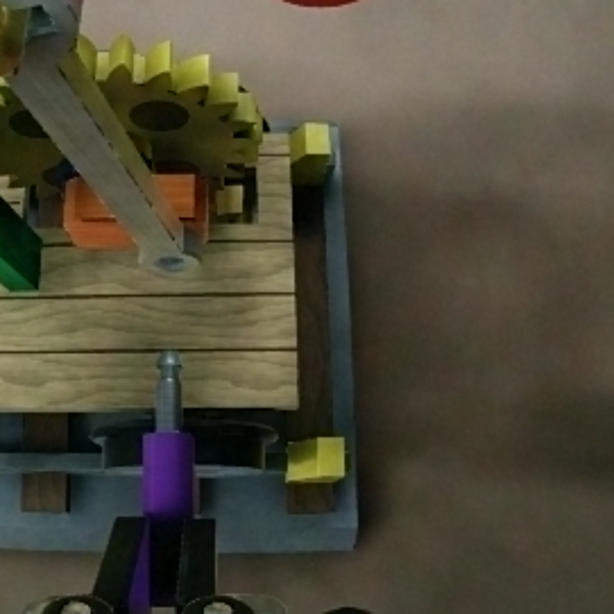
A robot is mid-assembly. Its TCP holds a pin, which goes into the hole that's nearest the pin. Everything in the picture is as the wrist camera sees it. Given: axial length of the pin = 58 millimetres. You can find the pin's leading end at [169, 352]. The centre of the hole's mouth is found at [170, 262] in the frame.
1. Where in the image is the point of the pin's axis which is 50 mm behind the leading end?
[168, 571]
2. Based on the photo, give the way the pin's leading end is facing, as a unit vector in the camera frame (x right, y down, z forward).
[-0.02, -0.95, 0.31]
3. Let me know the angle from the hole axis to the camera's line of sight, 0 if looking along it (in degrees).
71°
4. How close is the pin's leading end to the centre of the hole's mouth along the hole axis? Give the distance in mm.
20.9 mm
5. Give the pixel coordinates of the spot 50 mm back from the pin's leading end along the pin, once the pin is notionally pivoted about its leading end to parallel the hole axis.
[170, 571]
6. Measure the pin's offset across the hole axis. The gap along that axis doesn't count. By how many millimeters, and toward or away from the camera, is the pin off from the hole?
3.1 mm away from the camera.
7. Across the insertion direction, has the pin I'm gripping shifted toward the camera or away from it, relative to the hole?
It has shifted away from the camera.
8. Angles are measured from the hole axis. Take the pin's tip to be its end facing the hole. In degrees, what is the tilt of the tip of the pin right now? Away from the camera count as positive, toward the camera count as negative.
+5°
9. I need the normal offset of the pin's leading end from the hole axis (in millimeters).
3.1 mm
